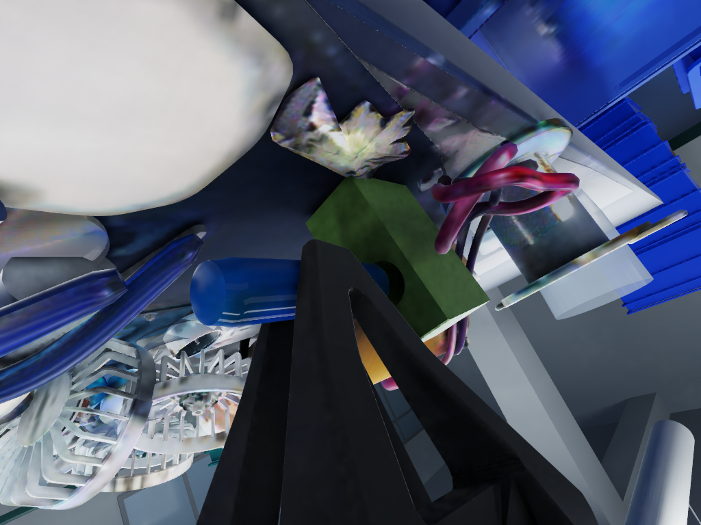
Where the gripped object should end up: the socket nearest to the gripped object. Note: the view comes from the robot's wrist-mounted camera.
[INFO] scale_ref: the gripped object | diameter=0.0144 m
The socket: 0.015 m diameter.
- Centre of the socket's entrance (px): (382, 284)
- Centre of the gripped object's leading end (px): (372, 285)
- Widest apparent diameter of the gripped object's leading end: 44 px
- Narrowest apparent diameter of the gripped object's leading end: 37 px
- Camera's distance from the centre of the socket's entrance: 11.5 cm
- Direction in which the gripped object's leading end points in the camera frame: [0.62, 0.02, 0.79]
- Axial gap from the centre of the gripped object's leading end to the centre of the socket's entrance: 1 mm
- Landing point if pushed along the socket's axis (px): (373, 285)
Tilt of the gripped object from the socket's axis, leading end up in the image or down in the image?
Down
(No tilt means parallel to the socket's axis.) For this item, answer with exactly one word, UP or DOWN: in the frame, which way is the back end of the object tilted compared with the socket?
UP
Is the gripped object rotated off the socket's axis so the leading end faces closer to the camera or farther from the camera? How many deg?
0°
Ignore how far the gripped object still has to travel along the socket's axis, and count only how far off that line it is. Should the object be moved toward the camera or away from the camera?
toward the camera
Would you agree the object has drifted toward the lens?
No
